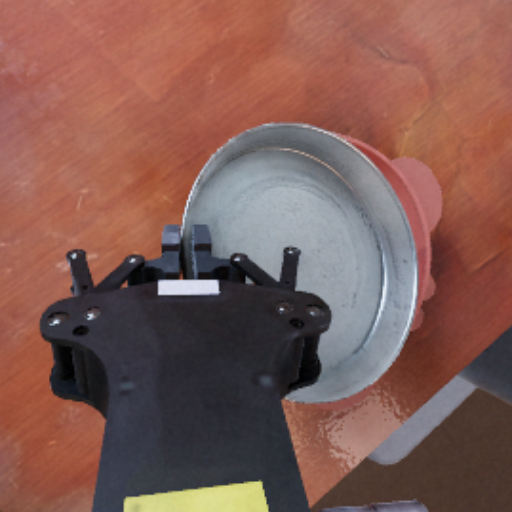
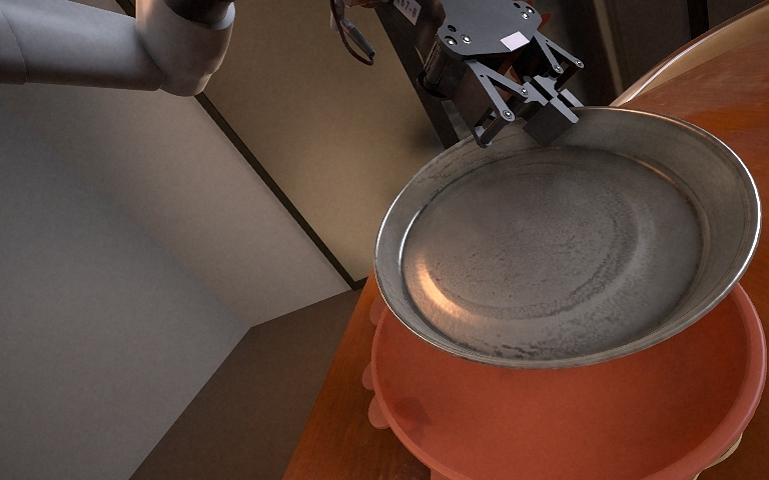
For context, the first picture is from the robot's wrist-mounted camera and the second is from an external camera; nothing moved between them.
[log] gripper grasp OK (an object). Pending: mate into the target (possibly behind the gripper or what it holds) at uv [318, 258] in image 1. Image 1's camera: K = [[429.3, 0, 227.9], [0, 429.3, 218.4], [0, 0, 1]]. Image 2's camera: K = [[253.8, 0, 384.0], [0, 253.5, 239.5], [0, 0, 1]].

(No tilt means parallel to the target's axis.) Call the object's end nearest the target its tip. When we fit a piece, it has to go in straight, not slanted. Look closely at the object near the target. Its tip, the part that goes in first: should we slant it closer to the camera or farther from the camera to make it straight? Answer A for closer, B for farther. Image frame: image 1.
B
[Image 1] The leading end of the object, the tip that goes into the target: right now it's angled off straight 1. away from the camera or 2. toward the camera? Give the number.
2
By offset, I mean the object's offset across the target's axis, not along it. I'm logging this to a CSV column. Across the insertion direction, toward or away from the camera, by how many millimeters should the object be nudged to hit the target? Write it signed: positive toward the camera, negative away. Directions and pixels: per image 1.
-25.6
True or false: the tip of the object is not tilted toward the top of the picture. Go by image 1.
True
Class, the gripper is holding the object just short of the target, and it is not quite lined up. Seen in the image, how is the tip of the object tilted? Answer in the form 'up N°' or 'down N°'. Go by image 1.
down 17.2°
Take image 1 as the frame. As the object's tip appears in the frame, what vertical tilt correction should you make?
Tip tilted up
